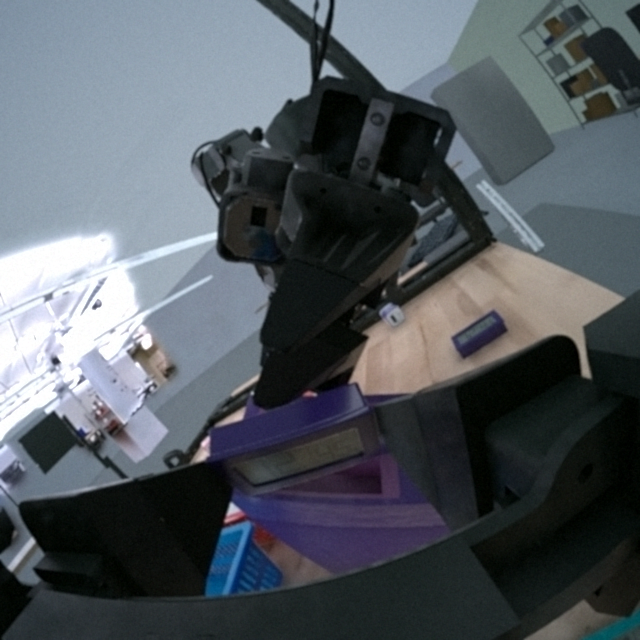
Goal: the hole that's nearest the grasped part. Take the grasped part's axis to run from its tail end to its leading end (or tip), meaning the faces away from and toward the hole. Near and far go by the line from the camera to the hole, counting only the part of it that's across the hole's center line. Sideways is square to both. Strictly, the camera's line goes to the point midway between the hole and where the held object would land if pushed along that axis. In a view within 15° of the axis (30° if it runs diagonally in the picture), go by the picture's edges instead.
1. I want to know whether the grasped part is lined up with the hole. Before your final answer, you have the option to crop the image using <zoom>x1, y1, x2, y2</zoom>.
<zoom>230, 370, 470, 610</zoom>
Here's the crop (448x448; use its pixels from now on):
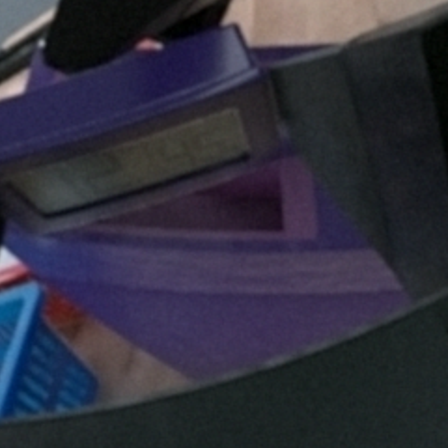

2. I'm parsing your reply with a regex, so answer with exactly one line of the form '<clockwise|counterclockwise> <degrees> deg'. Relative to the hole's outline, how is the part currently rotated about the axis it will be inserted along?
counterclockwise 20 deg

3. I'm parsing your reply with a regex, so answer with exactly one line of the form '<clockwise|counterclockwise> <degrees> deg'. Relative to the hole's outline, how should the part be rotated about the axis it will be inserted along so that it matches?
clockwise 20 deg

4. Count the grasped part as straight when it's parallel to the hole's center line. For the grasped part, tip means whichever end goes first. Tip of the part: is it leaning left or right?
Right.

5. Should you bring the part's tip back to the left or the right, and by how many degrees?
The left, 4°

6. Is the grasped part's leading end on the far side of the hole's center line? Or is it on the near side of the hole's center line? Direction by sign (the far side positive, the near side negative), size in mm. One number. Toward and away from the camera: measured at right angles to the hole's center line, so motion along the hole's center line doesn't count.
-3.2

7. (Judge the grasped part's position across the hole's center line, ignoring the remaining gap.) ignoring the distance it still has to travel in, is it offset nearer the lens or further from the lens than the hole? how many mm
nearer the lens, 3.2 mm

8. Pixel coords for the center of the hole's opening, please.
(161, 195)

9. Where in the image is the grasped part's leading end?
(147, 174)

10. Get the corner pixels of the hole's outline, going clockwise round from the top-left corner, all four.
(53, 157), (286, 164), (285, 231), (38, 217)

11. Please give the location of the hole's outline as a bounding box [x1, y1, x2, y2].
[38, 157, 286, 231]

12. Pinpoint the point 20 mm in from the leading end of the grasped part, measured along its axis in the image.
(119, 131)

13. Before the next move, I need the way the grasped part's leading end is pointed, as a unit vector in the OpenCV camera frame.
[0.24, 0.75, 0.62]

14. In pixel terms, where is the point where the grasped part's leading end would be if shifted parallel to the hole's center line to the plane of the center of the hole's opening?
(163, 207)

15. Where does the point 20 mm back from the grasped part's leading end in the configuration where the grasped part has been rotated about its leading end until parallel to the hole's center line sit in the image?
(127, 129)
